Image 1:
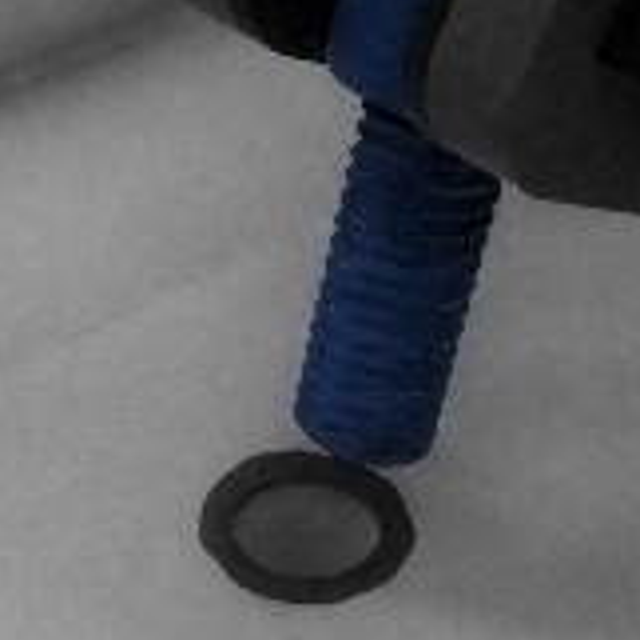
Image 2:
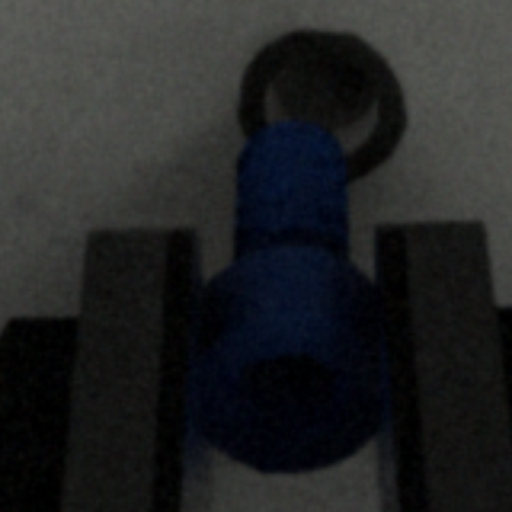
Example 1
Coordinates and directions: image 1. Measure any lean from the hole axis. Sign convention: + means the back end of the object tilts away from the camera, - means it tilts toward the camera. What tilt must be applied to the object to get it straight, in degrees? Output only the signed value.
-12

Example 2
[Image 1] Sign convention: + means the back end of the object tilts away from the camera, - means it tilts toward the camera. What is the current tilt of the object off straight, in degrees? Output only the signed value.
+12

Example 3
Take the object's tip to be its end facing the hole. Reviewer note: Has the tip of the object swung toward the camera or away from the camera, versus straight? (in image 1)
The tip has swung 12° toward the camera.

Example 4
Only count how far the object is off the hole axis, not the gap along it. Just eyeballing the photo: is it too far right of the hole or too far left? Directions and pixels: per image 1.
It's too far right.

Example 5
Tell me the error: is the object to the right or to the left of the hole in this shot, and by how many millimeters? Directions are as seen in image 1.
To the right, 3 millimeters

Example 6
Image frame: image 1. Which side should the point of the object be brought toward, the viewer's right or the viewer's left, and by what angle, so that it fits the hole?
The viewer's right, 8°
